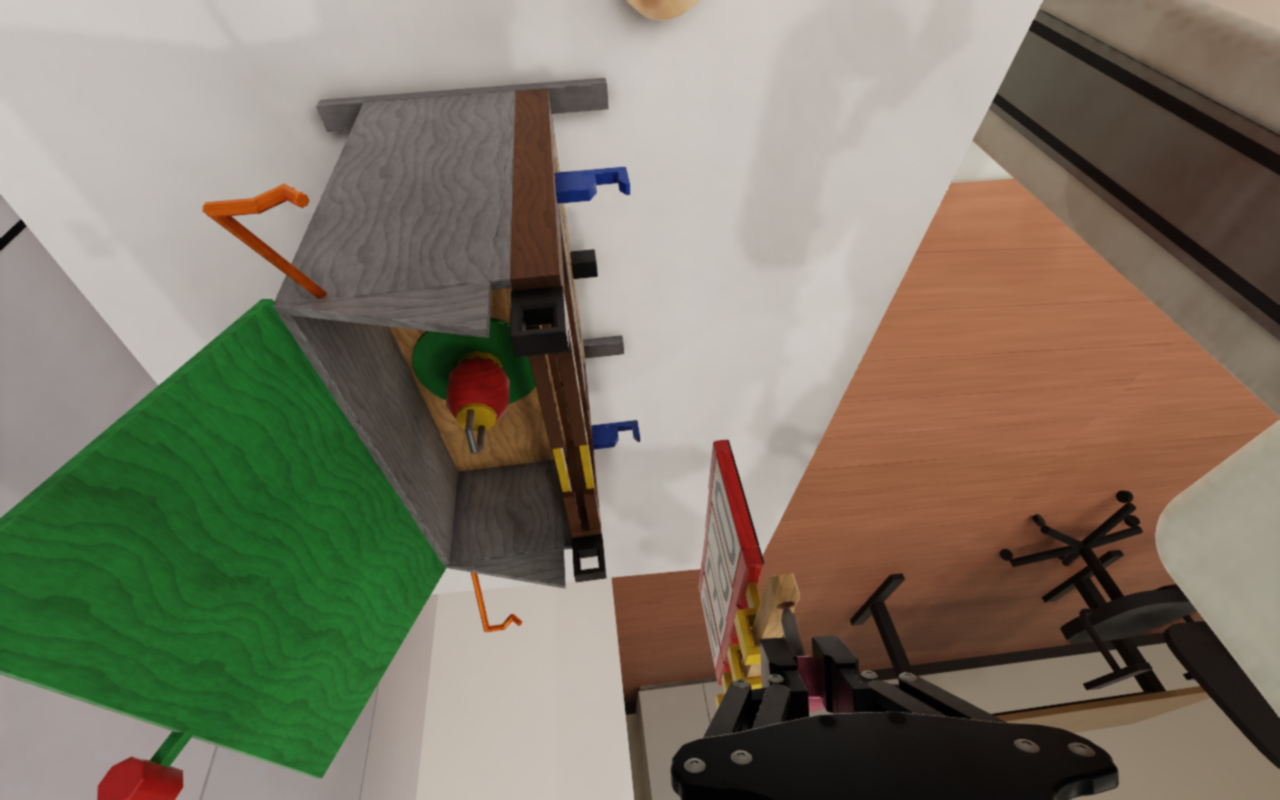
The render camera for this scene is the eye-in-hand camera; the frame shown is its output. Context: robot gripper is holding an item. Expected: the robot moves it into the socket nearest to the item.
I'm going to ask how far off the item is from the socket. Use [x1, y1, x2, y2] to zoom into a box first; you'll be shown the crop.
[750, 580, 880, 710]
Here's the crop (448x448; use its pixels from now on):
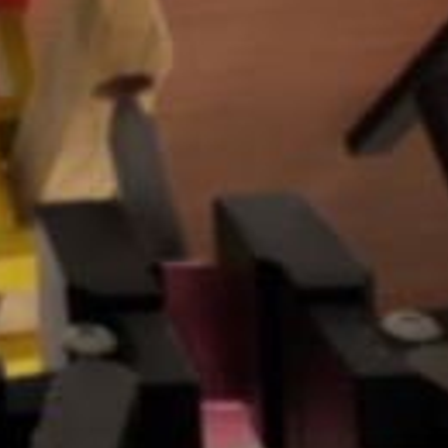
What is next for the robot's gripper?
Tilt the item's rear end 4° right and 8° to the far side, pivoting on its leading end. Shift the item 3.2 mm to the far side. Then slide it straight in.
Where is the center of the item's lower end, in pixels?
x=124, y=98
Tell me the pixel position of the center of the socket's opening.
x=121, y=87
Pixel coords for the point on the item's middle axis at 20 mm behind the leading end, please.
x=170, y=298
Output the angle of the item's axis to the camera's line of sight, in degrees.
64°
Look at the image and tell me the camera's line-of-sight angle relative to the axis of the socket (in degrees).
71°
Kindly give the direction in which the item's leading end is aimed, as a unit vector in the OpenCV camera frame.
[-0.03, -0.68, 0.73]
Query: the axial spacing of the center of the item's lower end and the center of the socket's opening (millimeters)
2.2 mm
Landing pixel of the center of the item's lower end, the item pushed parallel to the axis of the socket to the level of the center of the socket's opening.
x=117, y=77
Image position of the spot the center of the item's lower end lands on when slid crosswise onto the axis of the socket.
x=128, y=107
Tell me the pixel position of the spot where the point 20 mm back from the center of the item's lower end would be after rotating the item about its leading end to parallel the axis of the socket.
x=186, y=304
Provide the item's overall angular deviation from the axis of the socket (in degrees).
8°
